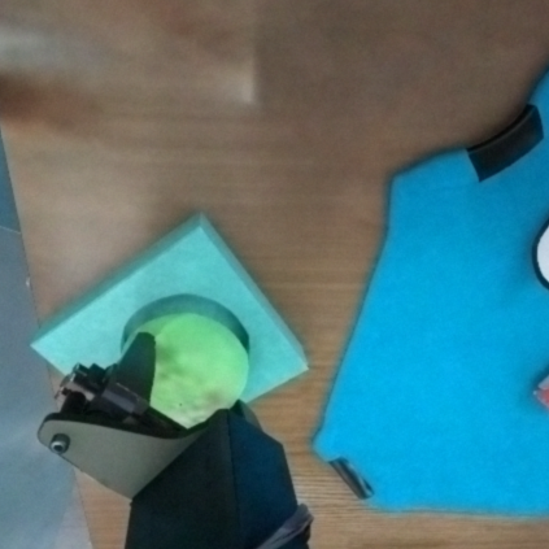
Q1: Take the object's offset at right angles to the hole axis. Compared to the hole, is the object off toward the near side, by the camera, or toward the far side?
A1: Toward the far side, 3.6 mm.
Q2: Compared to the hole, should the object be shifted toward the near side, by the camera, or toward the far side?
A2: Toward the near side, 3.6 mm.
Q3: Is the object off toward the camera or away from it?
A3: away
